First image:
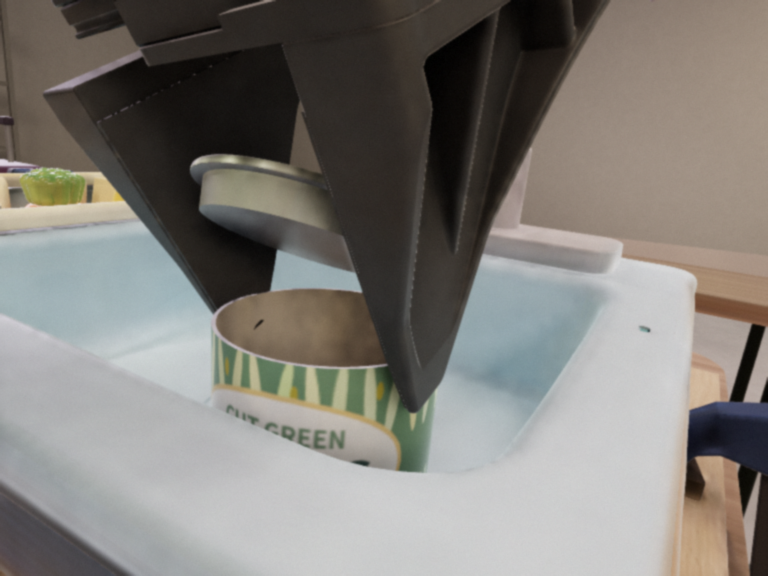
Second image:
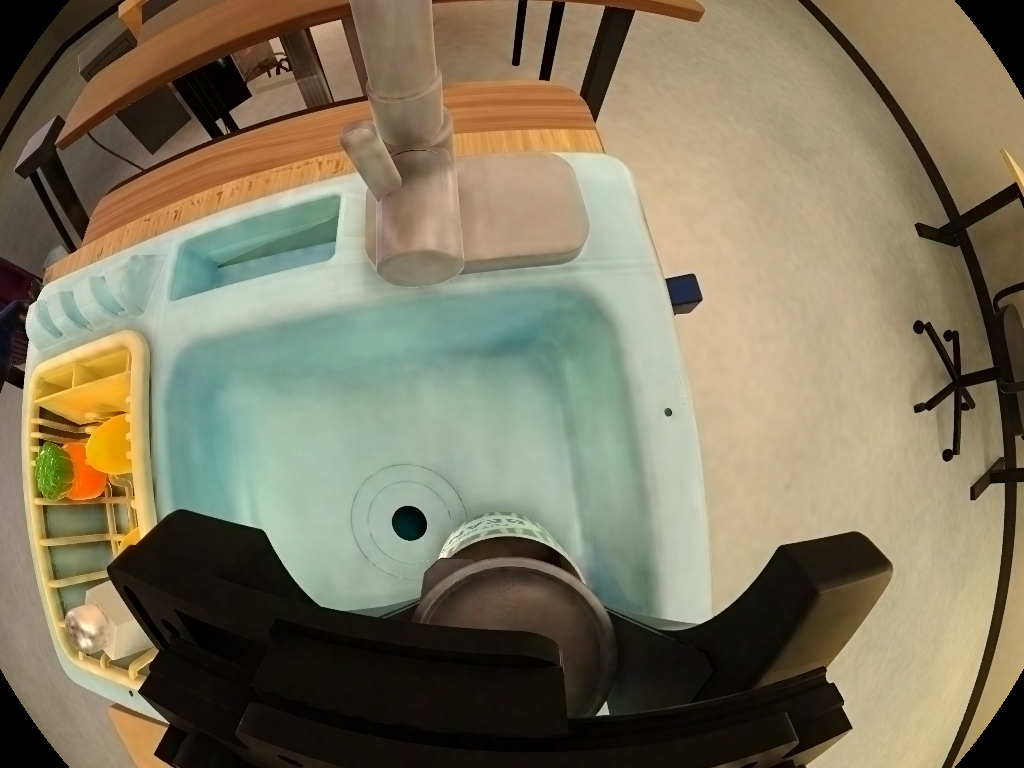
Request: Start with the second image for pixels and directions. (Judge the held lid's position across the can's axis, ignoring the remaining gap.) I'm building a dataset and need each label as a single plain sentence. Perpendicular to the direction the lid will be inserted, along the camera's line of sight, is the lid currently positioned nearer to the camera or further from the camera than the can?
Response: It is positioned further from the camera.
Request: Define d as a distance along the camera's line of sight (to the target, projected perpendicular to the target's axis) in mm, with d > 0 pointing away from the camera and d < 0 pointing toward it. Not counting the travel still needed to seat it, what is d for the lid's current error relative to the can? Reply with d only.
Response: 7.4
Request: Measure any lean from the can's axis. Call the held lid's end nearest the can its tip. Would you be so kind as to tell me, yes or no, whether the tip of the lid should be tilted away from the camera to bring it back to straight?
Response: No
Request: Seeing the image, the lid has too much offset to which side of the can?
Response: The left
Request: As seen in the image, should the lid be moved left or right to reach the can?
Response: Right
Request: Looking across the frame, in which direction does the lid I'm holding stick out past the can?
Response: To the left.
